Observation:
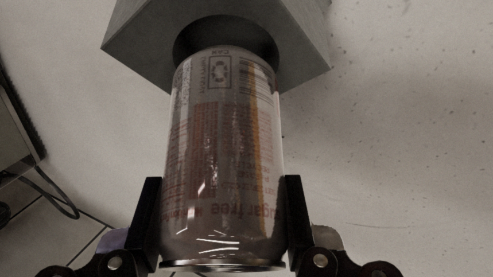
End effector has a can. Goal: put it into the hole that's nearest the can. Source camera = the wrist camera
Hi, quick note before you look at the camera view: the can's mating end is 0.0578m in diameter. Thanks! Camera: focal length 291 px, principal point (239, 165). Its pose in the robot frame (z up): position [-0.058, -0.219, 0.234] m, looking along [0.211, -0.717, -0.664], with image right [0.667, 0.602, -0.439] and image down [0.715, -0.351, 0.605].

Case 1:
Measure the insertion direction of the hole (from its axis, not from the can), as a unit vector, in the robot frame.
[-0.52, 0.00, -0.85]
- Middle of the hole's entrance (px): (226, 62)
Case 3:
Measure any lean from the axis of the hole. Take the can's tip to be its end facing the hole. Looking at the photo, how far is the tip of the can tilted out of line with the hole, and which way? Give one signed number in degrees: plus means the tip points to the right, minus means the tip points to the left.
-2.3°
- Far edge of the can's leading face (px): (224, 99)
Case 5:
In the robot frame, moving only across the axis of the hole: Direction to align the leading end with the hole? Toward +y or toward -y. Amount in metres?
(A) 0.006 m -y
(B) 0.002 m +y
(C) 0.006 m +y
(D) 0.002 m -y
C
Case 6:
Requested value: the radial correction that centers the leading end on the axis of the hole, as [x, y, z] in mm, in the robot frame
[-3.2, 5.6, 2.0]
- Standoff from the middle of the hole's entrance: 0.003 m
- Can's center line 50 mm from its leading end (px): (224, 154)
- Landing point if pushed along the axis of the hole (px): (226, 71)
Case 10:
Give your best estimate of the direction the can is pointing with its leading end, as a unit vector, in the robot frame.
[-0.58, 0.04, -0.81]
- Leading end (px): (225, 75)
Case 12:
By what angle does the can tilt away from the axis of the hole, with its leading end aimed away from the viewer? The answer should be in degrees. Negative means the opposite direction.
-4.2
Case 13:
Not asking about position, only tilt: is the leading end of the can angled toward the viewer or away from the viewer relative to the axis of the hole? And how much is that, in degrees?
Toward, 4.2°
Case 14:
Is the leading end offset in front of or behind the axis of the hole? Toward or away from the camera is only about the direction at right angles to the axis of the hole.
Behind
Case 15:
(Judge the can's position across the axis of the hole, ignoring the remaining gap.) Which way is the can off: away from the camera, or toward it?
away
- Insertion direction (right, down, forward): [0.03, -0.89, 0.46]
